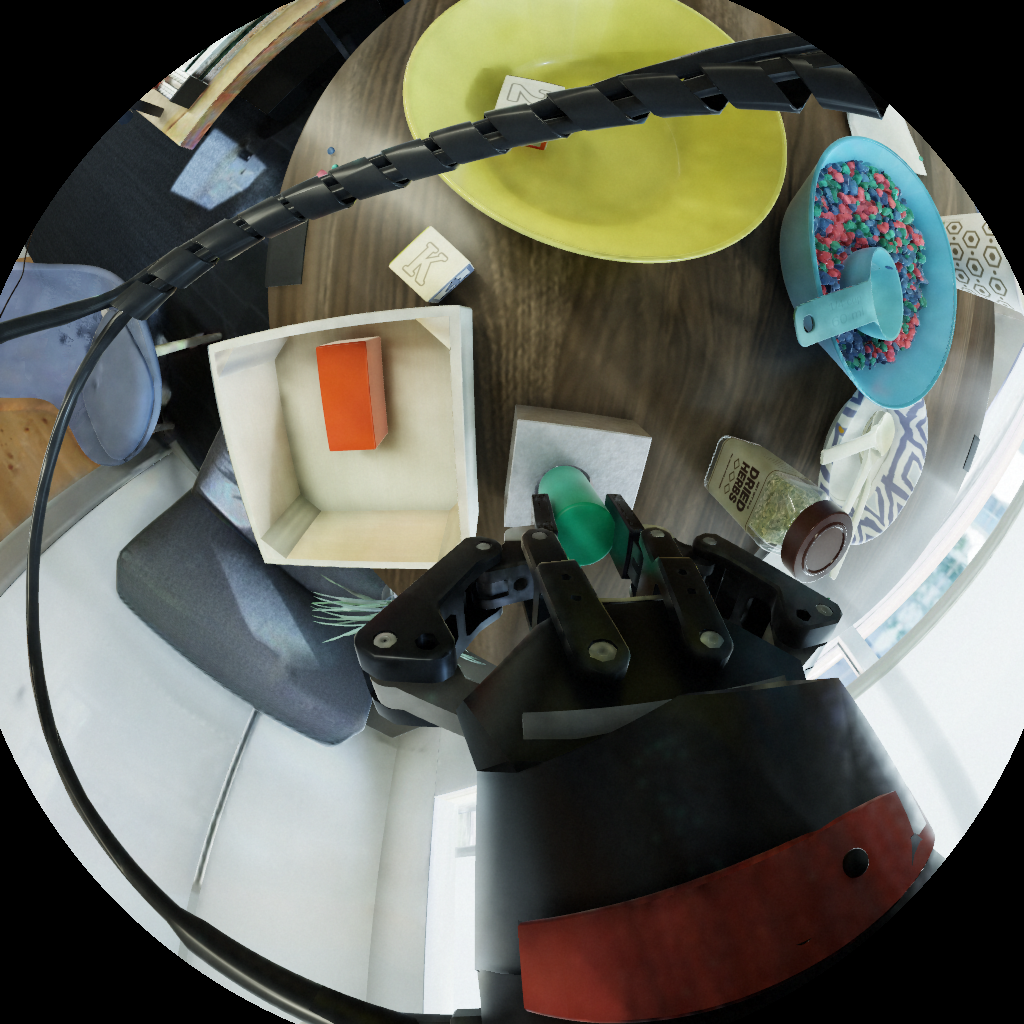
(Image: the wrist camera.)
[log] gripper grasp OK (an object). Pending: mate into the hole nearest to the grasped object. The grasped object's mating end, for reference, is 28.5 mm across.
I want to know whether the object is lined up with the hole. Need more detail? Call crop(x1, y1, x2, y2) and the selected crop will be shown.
crop(480, 410, 660, 590)
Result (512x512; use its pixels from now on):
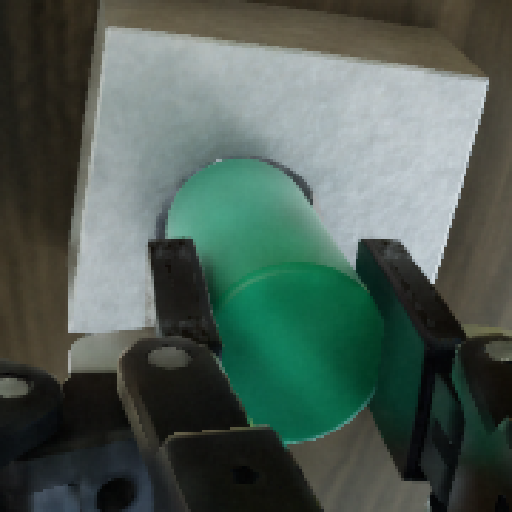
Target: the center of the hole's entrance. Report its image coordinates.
(240, 235)
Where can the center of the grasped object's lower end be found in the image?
(238, 228)
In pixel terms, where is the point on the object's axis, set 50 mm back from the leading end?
(277, 329)
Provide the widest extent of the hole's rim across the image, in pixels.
170 px
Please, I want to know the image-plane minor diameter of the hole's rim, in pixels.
152 px
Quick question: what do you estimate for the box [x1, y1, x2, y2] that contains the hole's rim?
[155, 156, 323, 309]
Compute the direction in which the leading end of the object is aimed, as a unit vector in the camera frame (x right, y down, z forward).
[0.01, -0.36, 0.93]
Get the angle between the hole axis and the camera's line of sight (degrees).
28°
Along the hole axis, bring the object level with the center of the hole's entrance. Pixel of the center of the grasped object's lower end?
(237, 223)
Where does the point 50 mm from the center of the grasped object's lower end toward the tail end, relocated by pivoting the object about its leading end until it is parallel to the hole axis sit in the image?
(284, 371)
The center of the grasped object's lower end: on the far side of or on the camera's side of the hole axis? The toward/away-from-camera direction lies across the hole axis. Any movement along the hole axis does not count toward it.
Camera's side
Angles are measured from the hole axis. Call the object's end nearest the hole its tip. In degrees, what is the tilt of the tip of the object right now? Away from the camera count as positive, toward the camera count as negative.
+9°
